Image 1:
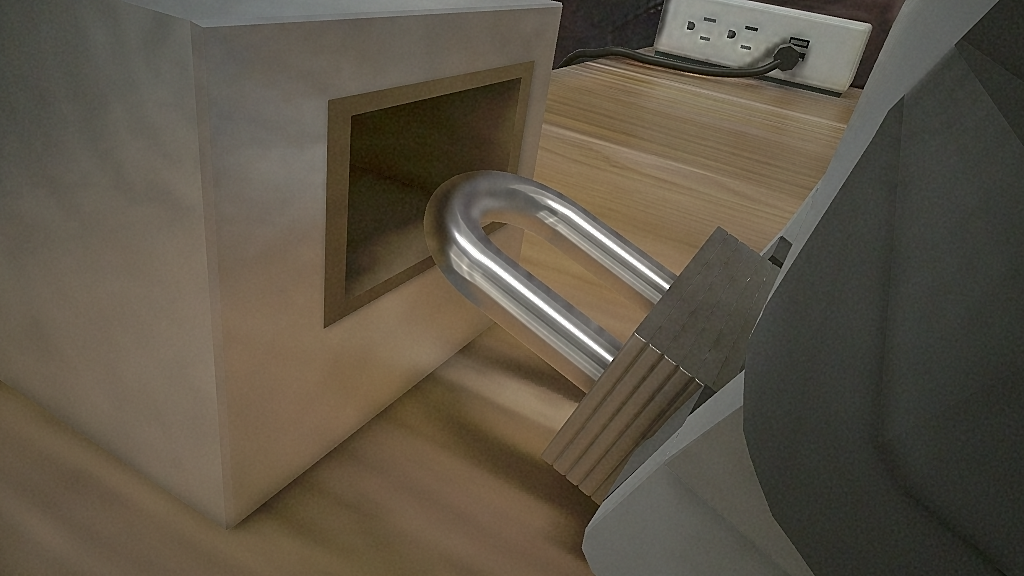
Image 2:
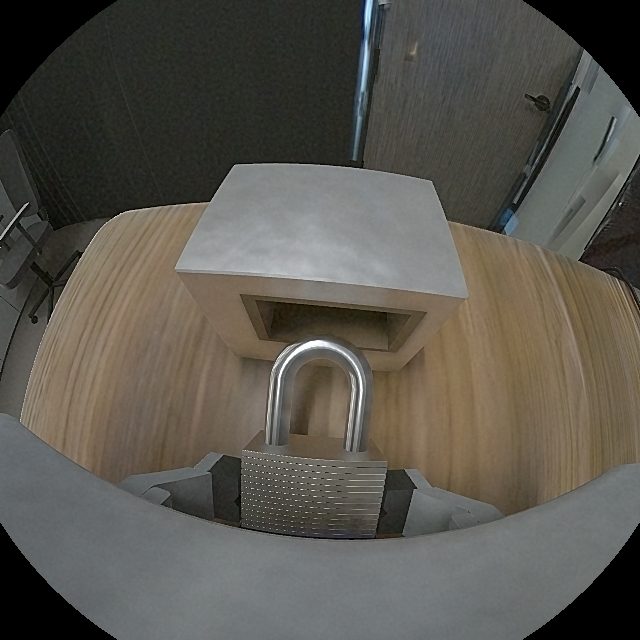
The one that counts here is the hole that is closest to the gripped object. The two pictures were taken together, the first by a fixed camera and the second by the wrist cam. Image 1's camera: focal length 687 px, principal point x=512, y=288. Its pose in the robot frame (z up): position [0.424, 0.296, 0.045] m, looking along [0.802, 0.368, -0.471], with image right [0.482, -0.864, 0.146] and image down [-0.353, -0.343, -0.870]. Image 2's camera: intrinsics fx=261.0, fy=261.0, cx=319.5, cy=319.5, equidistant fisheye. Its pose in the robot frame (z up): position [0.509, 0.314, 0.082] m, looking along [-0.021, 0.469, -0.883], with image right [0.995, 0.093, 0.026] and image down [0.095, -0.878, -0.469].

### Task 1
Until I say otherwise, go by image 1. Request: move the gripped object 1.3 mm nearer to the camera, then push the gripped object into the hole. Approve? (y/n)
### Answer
No. That move goes the wrong way. Swing the gripped object's back end 16.8° toward the top of the picture and 8.4° nearer to the camera, pivoting on its leading end. Move the gripped object 1.3 mm further from the camera. Then guide it straight in.
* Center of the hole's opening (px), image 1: x=442, y=177
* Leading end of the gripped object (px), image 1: x=446, y=185
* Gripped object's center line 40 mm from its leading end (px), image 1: x=658, y=345
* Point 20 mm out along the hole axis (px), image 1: x=556, y=216
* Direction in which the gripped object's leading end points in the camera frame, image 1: [-0.78, -0.60, 0.19]
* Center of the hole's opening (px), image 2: x=330, y=328
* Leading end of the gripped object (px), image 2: x=325, y=333
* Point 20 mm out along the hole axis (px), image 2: x=325, y=390
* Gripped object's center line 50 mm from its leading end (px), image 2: x=312, y=483
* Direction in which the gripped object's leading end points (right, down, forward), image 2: [0.08, -0.98, 0.16]
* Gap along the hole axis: 1.8 mm
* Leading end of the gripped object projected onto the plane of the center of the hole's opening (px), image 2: x=325, y=328
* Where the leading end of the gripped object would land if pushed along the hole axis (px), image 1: x=436, y=182
